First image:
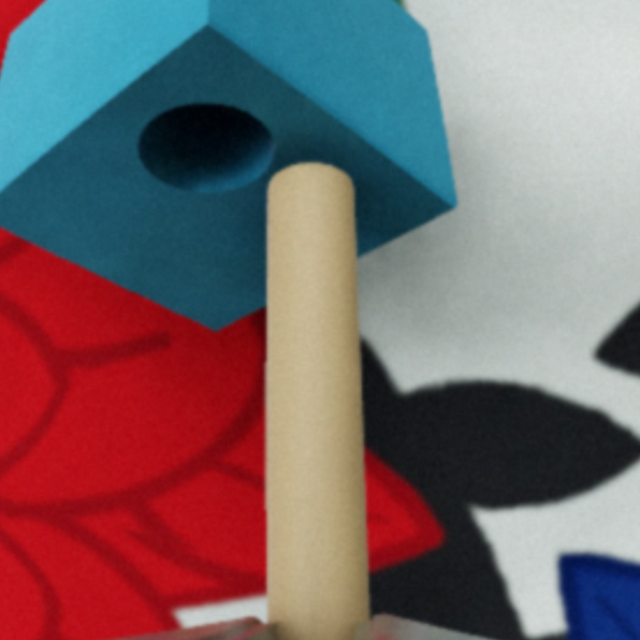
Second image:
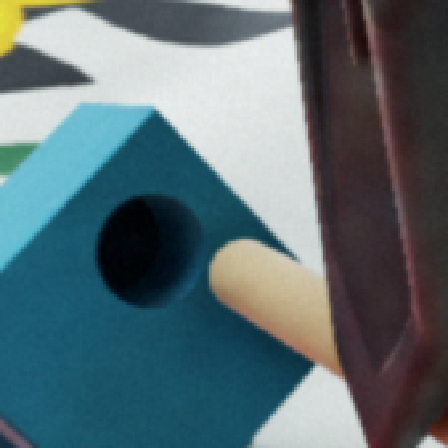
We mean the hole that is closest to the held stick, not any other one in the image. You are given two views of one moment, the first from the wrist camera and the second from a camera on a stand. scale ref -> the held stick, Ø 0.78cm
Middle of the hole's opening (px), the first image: (206, 150)
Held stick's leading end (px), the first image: (310, 183)
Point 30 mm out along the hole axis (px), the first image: (200, 466)
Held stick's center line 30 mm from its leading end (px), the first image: (316, 510)
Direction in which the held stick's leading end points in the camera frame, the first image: [-0.03, -0.91, 0.42]
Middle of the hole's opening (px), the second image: (152, 251)
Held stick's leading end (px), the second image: (240, 272)
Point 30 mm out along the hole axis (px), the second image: (262, 280)
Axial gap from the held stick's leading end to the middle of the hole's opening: 1.9 mm
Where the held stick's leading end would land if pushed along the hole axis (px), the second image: (234, 270)
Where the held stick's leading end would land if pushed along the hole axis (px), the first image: (309, 167)
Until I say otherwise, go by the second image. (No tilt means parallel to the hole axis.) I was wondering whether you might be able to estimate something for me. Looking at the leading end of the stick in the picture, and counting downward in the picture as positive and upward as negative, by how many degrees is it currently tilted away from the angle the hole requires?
-6°
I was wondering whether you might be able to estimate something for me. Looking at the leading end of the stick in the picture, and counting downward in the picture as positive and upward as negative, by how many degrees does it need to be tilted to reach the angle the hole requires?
+6°
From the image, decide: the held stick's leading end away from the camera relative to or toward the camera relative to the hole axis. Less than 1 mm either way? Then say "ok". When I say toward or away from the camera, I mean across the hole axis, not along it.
Away
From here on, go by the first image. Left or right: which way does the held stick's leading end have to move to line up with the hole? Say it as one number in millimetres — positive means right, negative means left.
-9.4
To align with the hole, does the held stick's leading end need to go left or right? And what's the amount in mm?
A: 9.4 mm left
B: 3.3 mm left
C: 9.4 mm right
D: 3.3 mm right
A
